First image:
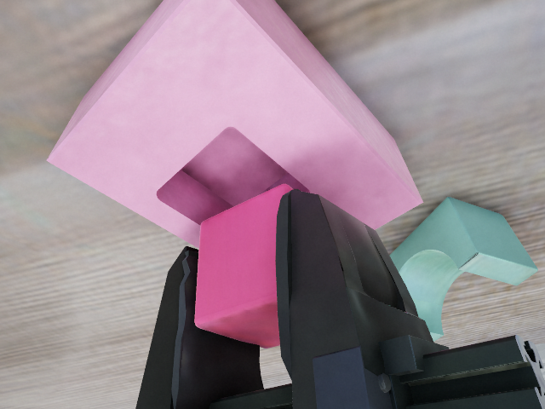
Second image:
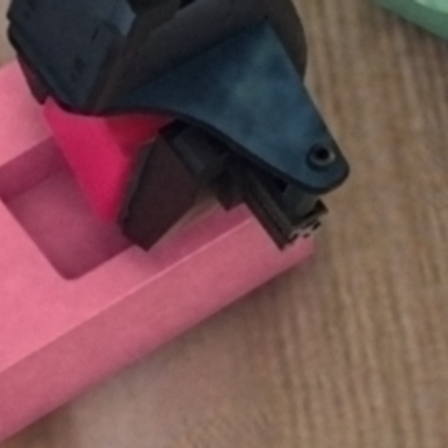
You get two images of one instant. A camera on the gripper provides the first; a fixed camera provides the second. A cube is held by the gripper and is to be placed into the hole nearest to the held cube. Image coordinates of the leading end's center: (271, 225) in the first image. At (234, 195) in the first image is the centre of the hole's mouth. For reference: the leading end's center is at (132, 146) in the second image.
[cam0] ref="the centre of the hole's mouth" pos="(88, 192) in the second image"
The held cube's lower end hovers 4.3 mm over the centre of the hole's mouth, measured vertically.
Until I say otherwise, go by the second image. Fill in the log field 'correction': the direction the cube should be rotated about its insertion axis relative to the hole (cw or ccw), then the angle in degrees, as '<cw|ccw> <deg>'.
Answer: ccw 7

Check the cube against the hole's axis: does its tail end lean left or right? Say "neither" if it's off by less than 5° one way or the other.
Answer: right

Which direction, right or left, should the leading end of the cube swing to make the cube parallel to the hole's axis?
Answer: right

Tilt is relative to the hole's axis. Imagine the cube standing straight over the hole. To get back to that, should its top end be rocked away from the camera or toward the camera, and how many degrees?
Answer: Away from the camera, 2 degrees.

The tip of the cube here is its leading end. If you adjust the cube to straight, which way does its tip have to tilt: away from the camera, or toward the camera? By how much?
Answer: Toward the camera, 2 degrees

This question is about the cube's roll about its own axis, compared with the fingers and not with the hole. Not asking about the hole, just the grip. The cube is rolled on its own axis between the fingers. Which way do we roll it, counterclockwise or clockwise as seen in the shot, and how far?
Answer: Counterclockwise, 10°

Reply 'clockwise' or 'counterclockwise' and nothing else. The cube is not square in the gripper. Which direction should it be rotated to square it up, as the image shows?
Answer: counterclockwise

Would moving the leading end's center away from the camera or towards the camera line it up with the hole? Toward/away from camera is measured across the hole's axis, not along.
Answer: towards
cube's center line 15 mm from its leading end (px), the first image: (274, 274)
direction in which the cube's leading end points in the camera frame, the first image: [-0.05, -0.83, 0.56]
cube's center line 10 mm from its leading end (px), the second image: (141, 125)
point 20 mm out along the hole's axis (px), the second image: (86, 147)
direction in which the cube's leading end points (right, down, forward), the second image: [-0.14, 0.41, 0.90]
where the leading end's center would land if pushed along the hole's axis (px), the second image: (132, 156)
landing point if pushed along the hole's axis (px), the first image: (270, 214)

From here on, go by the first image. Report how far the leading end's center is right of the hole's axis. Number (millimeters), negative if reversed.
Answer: 10

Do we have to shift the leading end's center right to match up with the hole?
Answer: no
